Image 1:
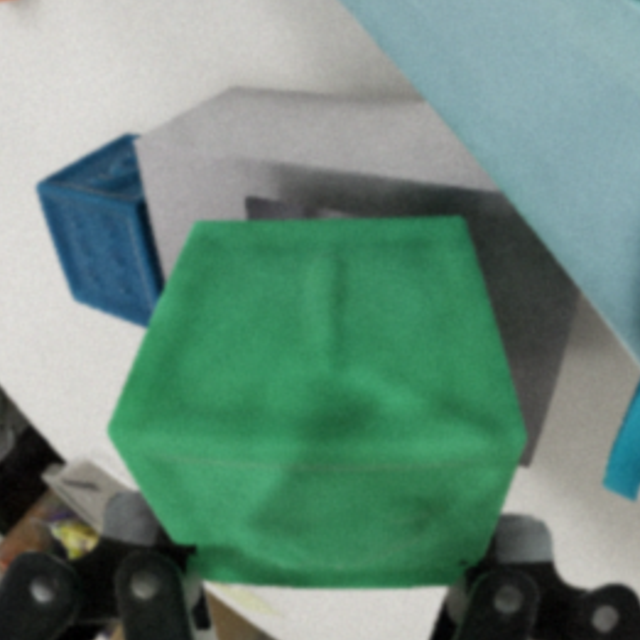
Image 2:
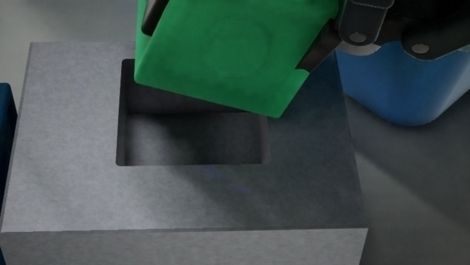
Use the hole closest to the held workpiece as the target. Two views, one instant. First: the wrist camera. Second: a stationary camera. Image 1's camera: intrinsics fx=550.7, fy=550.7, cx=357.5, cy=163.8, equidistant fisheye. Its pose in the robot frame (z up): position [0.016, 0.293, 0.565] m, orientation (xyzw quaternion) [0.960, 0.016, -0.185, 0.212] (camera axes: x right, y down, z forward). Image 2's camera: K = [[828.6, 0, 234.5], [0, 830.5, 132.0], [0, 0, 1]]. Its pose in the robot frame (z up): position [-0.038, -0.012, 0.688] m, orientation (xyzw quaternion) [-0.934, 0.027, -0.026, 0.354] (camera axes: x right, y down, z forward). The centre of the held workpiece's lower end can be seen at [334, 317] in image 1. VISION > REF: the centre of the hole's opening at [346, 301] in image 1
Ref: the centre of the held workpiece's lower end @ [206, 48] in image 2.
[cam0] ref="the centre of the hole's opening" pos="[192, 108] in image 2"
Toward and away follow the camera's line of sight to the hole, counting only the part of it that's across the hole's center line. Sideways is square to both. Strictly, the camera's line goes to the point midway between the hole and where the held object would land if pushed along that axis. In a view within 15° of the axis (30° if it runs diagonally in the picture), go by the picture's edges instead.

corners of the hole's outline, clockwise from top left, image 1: [243, 194], [455, 230], [441, 394], [267, 349]
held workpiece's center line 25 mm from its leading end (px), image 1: [329, 405]
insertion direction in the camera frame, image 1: [0.36, -0.40, 0.84]
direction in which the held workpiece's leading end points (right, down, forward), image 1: [0.00, -0.45, 0.89]
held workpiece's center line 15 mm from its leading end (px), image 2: [222, 19]
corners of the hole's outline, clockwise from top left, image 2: [121, 58], [261, 57], [271, 163], [115, 166]
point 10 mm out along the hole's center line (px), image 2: [192, 89]
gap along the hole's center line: 19.5 mm
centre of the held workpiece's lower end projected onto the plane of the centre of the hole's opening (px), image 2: [206, 85]
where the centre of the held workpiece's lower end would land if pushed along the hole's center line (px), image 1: [364, 269]

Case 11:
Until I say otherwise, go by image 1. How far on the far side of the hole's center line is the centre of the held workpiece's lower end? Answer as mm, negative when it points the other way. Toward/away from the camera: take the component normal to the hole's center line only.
-13.0

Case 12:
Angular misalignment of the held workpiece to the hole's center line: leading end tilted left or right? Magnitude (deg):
20° left

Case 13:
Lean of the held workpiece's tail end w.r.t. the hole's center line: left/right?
right

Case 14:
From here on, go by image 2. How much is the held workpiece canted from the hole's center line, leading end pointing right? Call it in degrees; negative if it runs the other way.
-21

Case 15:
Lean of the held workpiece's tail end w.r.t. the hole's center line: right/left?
right

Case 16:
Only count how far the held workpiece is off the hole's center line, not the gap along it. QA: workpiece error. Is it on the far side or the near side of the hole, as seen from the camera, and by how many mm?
Far side, 11.9 mm

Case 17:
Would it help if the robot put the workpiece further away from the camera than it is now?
No
